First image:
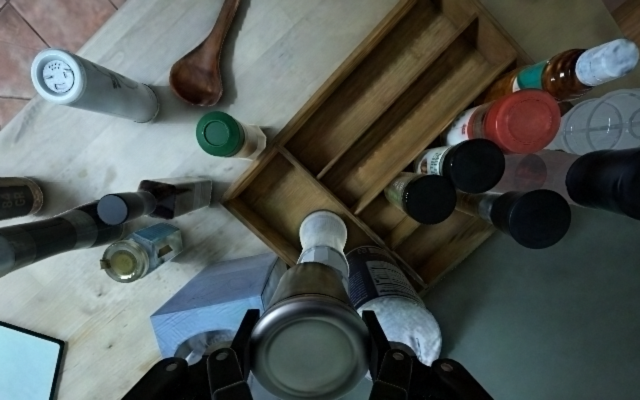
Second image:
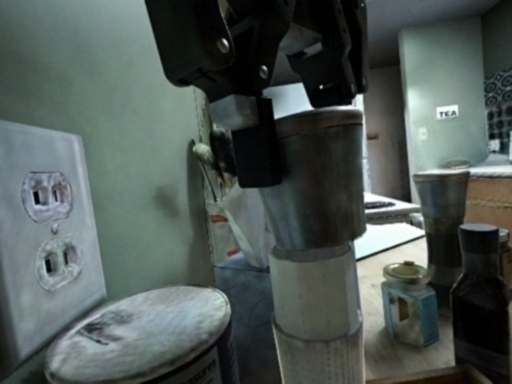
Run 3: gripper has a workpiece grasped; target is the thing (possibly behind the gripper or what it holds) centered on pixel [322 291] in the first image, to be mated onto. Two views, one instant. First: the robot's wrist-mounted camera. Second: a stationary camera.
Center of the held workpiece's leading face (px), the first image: (310, 291)
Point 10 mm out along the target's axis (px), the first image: (321, 298)
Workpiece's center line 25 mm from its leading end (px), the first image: (310, 313)
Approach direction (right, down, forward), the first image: [0.02, -0.14, 0.99]
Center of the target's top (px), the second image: (308, 247)
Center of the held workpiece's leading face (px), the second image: (319, 235)
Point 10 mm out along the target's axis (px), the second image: (306, 229)
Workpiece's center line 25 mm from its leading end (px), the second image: (310, 190)
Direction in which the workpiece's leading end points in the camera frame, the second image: [0.21, 0.98, 0.05]
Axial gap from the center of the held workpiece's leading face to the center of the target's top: 4.6 mm
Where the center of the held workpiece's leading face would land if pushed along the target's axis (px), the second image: (320, 244)
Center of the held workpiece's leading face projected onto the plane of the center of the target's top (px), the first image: (311, 288)

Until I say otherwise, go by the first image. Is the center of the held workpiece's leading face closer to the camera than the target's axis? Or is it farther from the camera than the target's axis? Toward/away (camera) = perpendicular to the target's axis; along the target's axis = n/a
Closer

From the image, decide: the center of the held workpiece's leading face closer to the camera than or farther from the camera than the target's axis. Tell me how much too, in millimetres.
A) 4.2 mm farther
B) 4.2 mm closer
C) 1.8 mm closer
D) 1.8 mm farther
C

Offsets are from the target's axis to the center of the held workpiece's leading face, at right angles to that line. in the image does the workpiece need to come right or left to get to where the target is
right

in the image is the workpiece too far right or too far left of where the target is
too far left

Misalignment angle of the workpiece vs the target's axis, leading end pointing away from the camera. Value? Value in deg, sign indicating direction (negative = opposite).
-4

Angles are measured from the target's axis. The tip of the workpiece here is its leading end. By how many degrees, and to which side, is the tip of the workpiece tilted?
3° to the left
